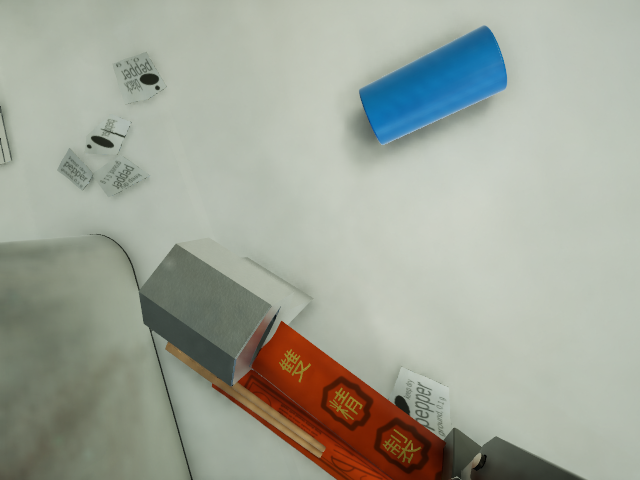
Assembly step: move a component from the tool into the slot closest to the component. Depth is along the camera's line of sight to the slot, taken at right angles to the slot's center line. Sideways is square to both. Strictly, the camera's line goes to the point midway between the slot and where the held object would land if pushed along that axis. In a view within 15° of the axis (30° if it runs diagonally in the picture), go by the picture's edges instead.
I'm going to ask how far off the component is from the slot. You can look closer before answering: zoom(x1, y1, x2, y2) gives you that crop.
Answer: zoom(200, 210, 470, 480)
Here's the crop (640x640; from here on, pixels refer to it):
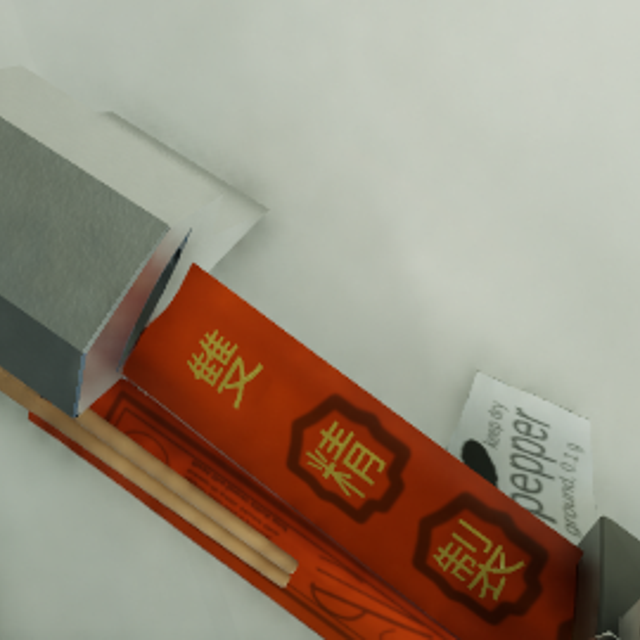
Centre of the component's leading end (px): [153, 317]
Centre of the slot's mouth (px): [152, 301]
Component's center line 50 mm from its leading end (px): [378, 490]
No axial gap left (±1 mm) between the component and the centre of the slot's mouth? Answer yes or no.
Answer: Yes
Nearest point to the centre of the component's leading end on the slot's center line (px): [155, 303]
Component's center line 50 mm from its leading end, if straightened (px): [388, 475]
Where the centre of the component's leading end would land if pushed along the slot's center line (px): [150, 315]
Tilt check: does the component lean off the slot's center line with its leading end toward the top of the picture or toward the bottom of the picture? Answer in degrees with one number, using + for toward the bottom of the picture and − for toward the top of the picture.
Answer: -3
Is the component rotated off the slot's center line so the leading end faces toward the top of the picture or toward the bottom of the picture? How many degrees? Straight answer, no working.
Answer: Up, 3°
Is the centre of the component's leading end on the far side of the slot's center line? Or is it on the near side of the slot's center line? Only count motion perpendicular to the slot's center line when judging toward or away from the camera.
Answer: Far side
